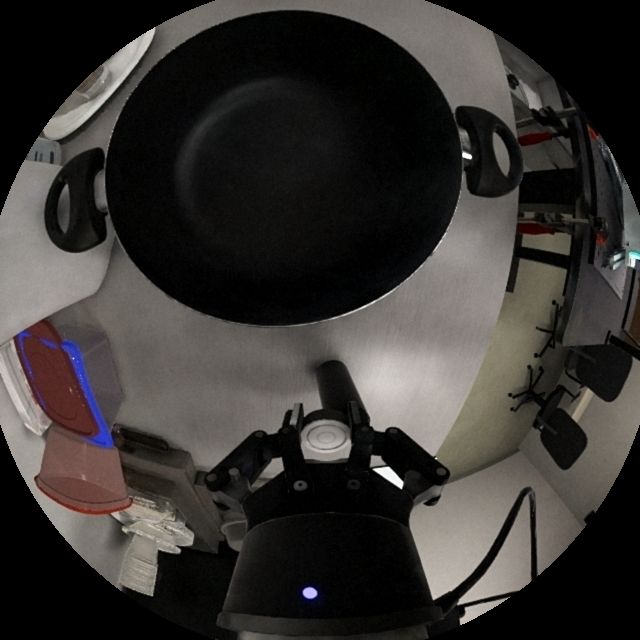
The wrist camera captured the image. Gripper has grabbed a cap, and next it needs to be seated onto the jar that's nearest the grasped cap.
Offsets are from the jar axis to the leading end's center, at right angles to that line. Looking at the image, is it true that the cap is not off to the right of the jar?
Yes
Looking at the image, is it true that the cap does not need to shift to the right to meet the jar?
No
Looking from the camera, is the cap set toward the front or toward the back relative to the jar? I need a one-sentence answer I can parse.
It is set toward the front.
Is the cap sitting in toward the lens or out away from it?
in
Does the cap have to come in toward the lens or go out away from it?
out
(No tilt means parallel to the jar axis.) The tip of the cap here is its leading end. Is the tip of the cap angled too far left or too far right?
Too far right
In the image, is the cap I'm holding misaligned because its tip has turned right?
Yes
